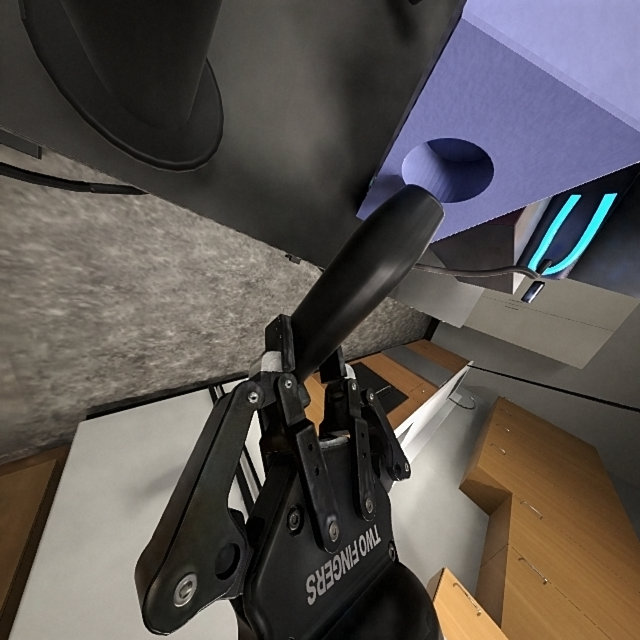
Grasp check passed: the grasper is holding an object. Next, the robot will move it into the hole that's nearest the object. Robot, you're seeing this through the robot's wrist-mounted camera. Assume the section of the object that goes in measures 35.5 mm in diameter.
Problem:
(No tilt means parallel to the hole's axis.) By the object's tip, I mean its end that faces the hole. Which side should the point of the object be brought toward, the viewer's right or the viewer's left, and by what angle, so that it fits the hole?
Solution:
The viewer's left, 16.7°
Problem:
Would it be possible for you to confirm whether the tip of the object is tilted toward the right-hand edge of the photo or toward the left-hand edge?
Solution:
It is tilted toward the right-hand edge.
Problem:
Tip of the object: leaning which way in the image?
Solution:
Right
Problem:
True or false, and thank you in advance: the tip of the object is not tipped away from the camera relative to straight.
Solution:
True
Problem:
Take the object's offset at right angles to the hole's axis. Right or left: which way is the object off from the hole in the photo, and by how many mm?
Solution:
Left, 1.9 mm
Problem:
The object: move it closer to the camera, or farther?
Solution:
Closer
